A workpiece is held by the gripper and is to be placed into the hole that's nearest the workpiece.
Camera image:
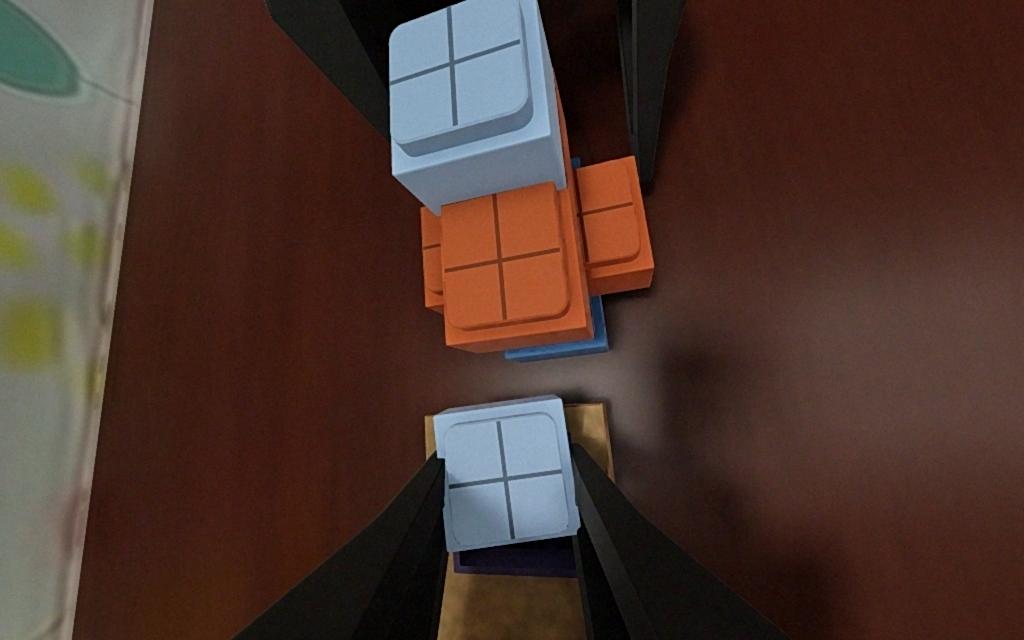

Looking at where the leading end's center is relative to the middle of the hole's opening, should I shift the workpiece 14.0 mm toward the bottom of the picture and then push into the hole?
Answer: No. Swing the workpiece's tail end 16° left and 2° toward the top of the picture, pivoting on its leading end. Turn it 3° clockwise, as seen from its tail end. Then make that move, and slide it straight in.
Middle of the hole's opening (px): (511, 502)
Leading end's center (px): (507, 457)
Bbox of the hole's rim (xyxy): [454, 438, 577, 570]
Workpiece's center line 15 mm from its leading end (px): (506, 469)
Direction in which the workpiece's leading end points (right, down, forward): [0.01, 0.14, 0.99]
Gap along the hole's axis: 6.5 mm
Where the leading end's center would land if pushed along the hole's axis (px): (513, 453)
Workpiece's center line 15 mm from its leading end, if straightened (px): (490, 466)
